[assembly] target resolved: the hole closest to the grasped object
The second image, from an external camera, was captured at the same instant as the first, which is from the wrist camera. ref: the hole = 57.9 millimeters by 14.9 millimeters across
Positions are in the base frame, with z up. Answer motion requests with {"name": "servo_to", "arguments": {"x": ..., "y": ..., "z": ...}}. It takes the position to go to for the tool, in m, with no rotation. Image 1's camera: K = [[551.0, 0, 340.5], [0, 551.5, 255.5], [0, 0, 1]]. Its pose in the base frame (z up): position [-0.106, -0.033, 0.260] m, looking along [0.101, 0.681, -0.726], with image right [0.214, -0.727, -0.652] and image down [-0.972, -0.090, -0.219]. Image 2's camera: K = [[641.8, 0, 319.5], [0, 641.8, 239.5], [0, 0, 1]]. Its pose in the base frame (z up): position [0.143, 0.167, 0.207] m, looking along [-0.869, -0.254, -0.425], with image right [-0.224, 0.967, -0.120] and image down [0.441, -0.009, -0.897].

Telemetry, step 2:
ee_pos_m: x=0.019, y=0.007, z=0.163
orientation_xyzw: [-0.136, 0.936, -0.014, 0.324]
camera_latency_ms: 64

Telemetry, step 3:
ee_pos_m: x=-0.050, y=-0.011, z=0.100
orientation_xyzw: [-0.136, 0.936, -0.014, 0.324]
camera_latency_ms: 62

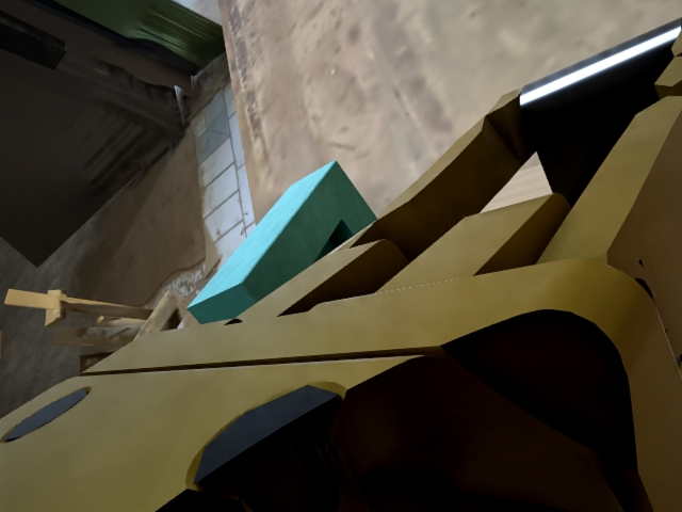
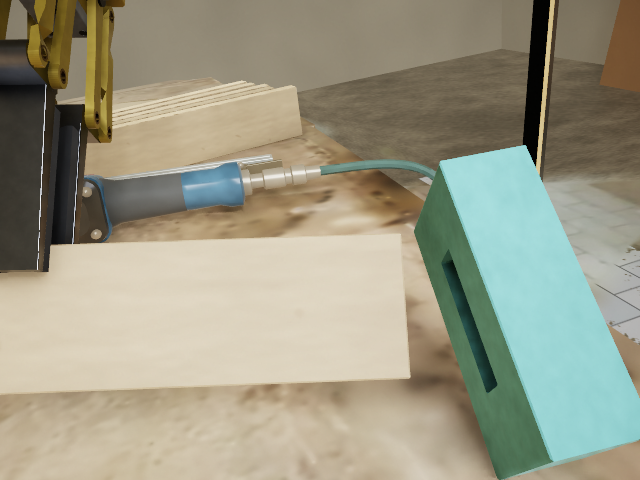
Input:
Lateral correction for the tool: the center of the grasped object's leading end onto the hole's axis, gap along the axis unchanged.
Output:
{"name": "servo_to", "arguments": {"x": -0.045, "y": -0.008, "z": 0.091}}
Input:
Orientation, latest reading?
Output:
[-0.136, 0.936, -0.014, 0.324]
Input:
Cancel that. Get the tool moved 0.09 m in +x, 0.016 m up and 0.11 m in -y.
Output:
{"name": "servo_to", "arguments": {"x": 0.040, "y": -0.121, "z": 0.116}}
